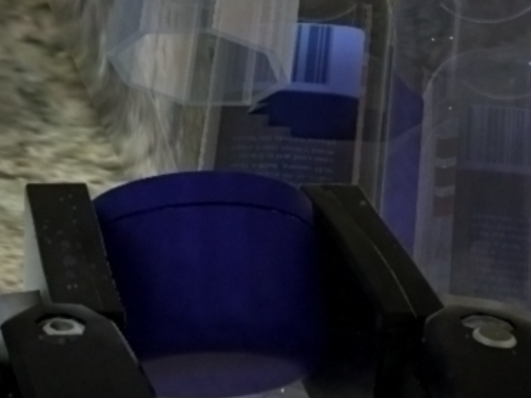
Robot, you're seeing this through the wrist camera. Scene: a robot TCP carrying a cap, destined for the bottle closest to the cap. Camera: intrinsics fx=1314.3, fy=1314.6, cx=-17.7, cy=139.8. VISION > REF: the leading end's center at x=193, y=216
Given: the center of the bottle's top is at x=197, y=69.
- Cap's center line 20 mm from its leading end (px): x=205, y=372
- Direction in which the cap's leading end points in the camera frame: [-0.01, -0.91, 0.42]

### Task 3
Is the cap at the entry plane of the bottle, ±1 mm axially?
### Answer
No
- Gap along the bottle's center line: 19.1 mm
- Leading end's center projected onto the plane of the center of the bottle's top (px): x=211, y=79
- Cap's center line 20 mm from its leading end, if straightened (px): x=172, y=371

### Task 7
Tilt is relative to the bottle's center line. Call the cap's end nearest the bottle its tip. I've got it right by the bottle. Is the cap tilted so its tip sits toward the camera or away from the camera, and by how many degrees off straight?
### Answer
Tip away from the camera, 2°

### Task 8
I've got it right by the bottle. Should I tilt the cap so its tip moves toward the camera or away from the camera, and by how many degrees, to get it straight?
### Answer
Tip toward the camera, 2°

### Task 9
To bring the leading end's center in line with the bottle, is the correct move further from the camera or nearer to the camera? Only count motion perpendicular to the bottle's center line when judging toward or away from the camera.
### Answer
Nearer

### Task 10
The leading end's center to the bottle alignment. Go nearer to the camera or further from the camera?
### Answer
Nearer

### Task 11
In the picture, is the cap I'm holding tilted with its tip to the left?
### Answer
Yes

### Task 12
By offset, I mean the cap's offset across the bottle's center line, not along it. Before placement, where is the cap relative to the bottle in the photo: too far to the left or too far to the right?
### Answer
It's too far to the right.

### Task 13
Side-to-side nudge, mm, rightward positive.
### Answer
-2.0 mm
